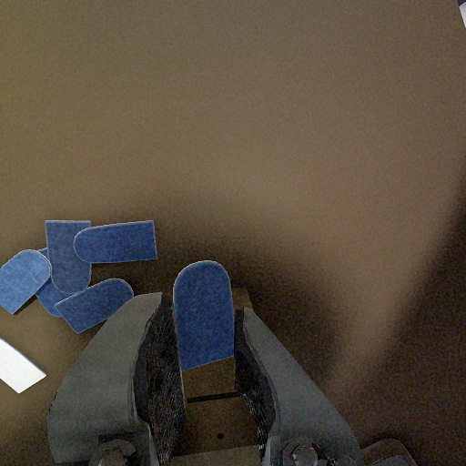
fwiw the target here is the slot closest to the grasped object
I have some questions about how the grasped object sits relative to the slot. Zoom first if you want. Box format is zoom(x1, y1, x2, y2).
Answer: zoom(130, 200, 360, 430)
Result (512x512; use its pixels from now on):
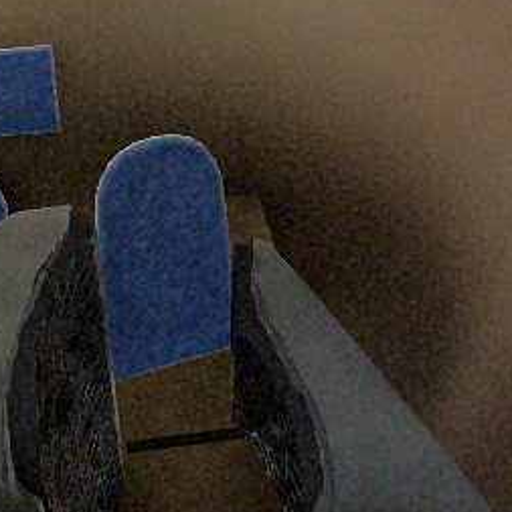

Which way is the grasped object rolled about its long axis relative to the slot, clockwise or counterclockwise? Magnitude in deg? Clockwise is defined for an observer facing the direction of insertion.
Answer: counterclockwise, 13.9°

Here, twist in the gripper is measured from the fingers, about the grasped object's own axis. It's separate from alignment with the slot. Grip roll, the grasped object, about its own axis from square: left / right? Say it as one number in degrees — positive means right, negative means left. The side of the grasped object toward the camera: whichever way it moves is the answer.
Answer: 16.3

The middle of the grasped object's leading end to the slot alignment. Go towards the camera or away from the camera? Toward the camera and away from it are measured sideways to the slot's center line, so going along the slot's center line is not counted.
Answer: away

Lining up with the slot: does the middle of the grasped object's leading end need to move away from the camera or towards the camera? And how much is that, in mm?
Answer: away, 2.3 mm

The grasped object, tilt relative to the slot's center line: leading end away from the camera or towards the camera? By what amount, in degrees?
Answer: away, 0.2°
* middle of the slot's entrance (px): (189, 439)
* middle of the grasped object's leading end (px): (173, 361)
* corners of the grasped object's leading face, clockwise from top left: (108, 376), (232, 340), (236, 347), (111, 384)
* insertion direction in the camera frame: [0.05, 0.92, 0.40]
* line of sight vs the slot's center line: 45.8°
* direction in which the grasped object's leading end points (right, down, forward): [0.04, 0.92, 0.40]

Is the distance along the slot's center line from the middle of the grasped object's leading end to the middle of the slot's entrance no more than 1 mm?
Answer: no
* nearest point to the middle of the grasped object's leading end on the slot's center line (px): (182, 350)
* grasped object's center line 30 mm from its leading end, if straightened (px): (158, 184)
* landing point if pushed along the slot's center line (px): (181, 451)
